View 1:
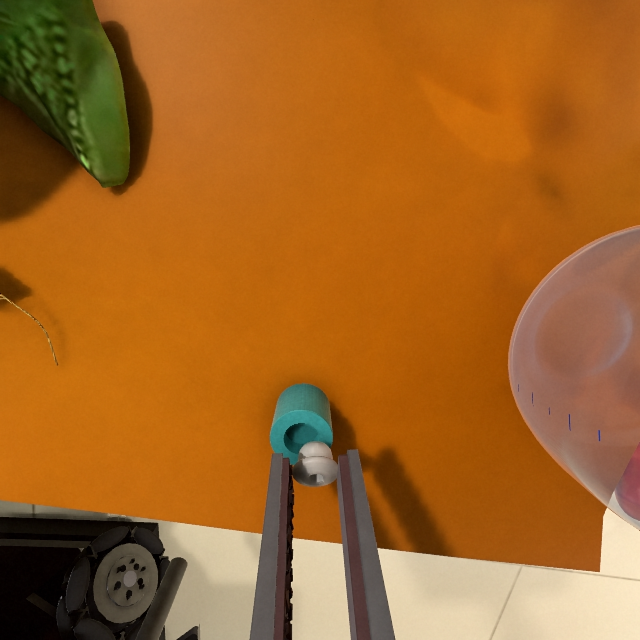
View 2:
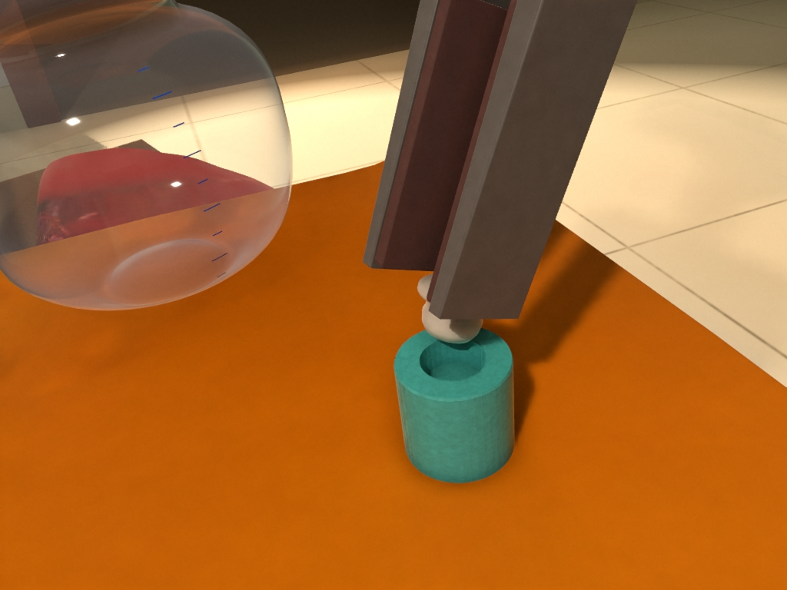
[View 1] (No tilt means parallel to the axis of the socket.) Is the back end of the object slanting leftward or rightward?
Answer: It slants rightward.

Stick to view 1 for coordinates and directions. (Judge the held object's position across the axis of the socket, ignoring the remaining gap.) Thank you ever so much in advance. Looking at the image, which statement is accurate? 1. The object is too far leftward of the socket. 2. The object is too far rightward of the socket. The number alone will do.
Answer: 2

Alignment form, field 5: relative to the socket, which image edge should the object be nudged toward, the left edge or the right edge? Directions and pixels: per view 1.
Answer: Left edge

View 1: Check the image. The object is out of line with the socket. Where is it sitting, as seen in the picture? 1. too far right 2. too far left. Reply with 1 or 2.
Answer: 1

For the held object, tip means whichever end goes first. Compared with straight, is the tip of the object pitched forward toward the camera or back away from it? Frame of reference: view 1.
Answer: The tip is pitched forward toward the camera.

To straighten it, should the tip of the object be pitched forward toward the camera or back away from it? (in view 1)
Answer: The tip should be pitched back away from the camera.

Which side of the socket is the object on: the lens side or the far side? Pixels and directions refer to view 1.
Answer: the far side
